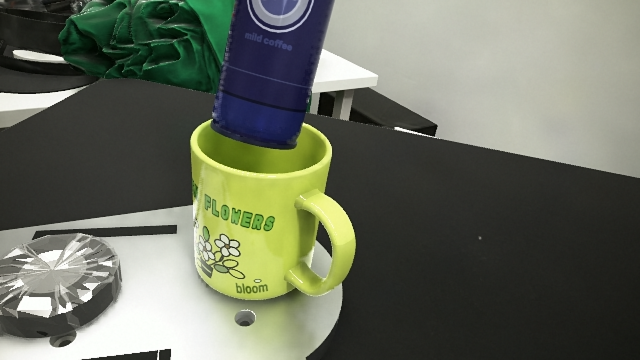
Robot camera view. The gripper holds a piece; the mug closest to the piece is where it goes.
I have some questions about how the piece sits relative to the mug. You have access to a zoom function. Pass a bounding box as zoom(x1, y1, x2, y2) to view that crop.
zoom(50, 0, 390, 340)
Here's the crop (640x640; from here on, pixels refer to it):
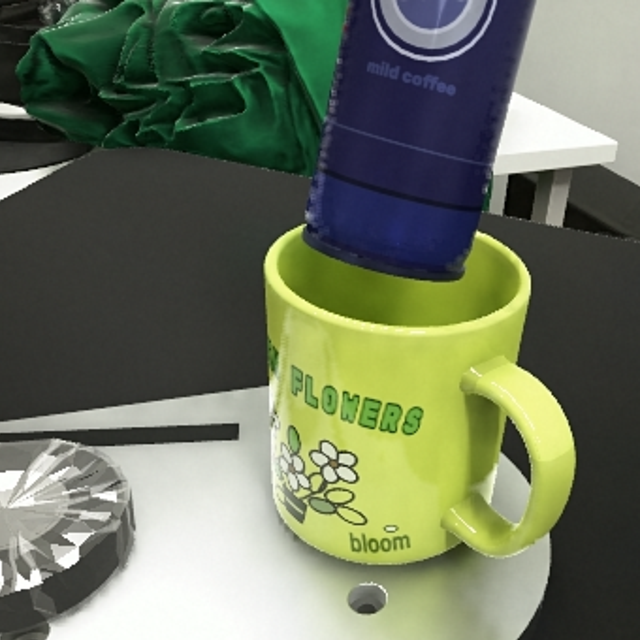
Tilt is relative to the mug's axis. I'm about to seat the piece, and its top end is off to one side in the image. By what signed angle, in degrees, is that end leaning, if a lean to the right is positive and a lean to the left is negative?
9°
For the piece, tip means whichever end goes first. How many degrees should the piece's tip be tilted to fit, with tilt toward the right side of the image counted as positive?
9°
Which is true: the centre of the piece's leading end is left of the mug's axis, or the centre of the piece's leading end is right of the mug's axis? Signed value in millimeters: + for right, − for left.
-5.6
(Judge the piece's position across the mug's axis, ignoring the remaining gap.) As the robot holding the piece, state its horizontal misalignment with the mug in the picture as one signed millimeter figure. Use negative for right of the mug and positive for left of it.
+5.6 mm
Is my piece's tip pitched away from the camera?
No.
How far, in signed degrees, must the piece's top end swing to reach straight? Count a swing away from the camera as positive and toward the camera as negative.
-14°
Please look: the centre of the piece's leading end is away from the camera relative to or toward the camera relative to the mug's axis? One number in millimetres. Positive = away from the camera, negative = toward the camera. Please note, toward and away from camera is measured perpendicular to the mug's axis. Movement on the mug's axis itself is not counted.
-13.1
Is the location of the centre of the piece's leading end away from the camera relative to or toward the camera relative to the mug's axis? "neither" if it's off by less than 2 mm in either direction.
toward
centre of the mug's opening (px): (401, 263)
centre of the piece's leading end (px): (384, 255)
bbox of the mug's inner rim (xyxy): [276, 214, 521, 325]
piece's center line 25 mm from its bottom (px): (403, 174)
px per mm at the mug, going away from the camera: 1.4
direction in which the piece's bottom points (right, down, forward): [-0.26, 0.93, 0.26]
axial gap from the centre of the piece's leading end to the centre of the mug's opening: 8.6 mm
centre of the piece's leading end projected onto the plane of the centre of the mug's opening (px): (382, 280)
